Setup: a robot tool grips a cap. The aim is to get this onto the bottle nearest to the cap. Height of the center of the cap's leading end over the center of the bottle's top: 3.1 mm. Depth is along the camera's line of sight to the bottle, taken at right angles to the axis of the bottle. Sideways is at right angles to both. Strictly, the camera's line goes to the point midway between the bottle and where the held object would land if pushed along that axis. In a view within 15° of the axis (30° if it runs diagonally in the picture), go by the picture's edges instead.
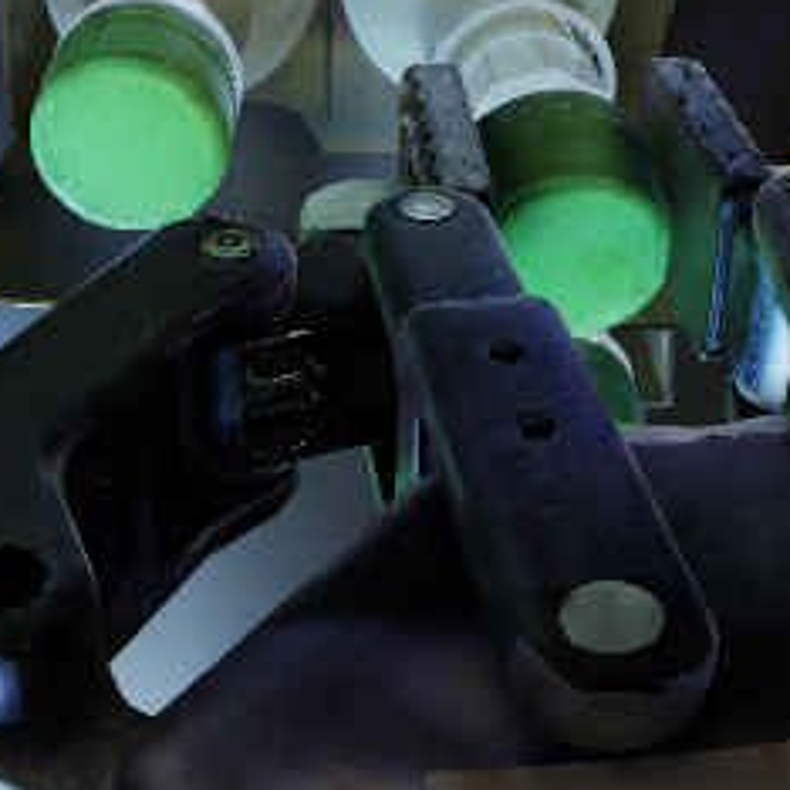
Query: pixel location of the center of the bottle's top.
[540, 143]
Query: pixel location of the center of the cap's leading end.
[549, 176]
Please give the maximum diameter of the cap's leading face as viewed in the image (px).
207 px
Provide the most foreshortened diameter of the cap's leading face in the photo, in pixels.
165 px
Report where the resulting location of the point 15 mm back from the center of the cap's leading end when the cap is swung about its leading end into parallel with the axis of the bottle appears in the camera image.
[568, 233]
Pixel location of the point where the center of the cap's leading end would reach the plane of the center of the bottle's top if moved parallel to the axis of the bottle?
[545, 165]
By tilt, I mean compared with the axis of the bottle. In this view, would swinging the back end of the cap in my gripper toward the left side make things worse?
Yes
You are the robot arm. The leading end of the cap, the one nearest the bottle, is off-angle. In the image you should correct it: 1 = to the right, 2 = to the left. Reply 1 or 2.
2
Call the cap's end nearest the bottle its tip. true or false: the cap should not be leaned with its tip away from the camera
false
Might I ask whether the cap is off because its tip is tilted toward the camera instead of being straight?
Yes
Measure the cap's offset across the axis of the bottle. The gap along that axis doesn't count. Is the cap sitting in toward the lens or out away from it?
out
